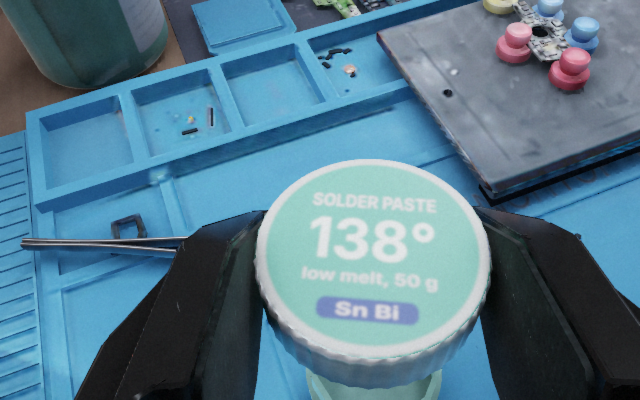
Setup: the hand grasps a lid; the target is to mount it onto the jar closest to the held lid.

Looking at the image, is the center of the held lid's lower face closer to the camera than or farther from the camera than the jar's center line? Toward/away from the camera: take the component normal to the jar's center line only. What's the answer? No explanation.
closer

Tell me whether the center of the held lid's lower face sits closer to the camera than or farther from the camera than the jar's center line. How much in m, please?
0.002 m closer

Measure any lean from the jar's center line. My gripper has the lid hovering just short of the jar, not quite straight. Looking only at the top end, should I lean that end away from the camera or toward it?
Toward the camera.

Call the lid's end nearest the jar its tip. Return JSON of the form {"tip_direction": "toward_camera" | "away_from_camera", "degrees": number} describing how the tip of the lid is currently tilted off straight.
{"tip_direction": "toward_camera", "degrees": 2.1}

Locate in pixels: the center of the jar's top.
(374, 355)

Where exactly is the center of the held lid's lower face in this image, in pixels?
(369, 282)

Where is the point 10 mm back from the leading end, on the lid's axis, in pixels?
(370, 252)

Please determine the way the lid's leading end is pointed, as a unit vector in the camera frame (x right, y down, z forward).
[0.04, 0.61, 0.79]

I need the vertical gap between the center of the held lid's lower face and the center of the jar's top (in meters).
0.042

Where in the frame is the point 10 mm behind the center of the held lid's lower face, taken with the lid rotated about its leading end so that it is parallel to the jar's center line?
(370, 254)
